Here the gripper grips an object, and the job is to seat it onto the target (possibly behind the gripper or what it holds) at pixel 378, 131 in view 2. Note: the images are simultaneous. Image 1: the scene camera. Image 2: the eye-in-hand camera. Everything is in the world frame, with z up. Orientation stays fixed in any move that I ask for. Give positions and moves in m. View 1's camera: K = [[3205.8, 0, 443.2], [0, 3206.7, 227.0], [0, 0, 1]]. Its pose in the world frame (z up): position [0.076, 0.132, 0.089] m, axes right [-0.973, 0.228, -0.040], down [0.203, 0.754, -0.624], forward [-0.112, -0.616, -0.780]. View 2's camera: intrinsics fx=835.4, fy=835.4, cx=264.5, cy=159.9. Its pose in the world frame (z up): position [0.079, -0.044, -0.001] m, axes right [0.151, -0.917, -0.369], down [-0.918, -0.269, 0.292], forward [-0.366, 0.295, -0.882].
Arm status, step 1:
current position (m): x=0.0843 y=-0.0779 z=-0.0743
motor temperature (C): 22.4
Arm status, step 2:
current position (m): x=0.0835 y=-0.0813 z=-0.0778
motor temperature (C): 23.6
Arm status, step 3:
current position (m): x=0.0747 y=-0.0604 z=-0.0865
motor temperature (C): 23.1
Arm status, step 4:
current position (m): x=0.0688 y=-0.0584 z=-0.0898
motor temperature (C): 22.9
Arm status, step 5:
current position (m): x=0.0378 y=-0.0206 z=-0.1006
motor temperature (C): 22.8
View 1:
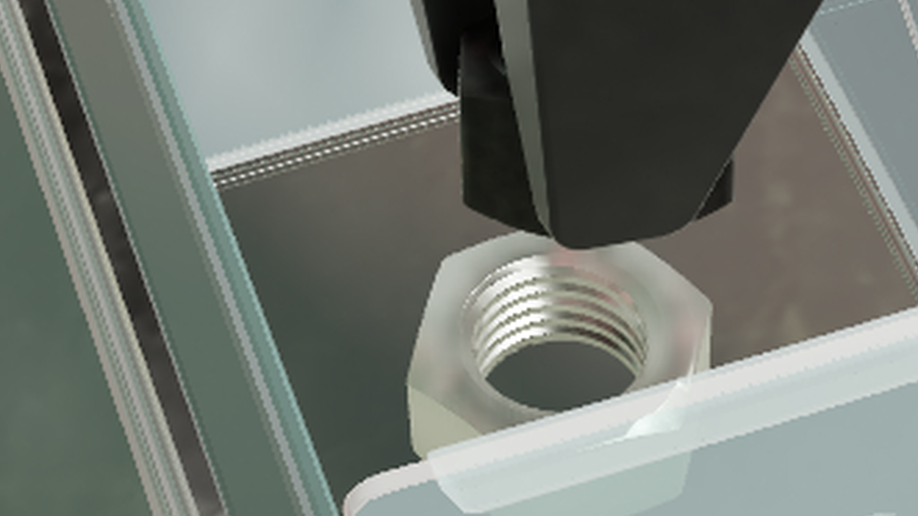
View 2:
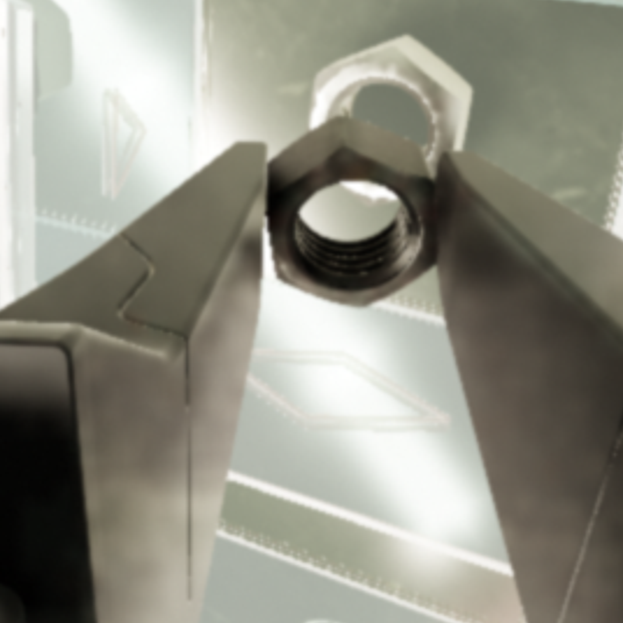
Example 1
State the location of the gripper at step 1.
x=0.0843 y=-0.0779 z=-0.0743
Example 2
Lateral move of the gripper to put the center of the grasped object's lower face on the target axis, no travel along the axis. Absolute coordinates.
x=0.0413 y=-0.0197 z=-0.1006
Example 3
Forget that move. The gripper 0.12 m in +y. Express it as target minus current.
x=0.0000 y=0.1200 z=0.0000
